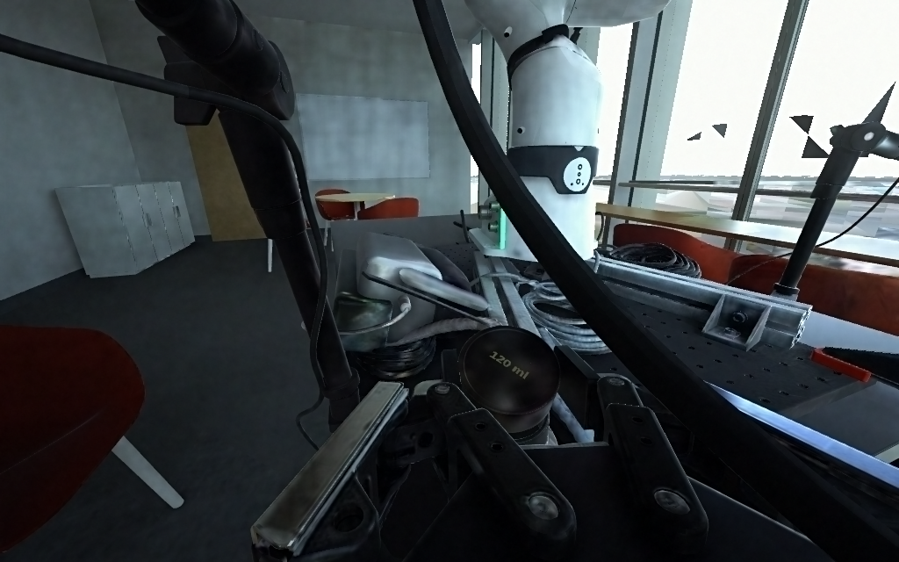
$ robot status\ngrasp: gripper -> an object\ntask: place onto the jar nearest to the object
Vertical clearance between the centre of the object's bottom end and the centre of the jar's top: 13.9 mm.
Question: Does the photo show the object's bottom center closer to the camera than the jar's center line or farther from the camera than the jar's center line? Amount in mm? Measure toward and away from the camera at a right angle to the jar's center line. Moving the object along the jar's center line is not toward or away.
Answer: 0.1 mm closer
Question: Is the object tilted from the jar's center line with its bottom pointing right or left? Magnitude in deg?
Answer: 5° left
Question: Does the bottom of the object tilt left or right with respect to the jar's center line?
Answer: left
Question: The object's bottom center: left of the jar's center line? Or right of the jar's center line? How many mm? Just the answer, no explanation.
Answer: 0.2 mm left
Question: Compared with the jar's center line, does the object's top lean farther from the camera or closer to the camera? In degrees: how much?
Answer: 22° closer
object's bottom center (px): (504, 384)
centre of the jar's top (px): (504, 407)
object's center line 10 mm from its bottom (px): (507, 372)
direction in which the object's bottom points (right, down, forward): [-0.01, 0.76, 0.65]
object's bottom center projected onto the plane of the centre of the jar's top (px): (503, 407)
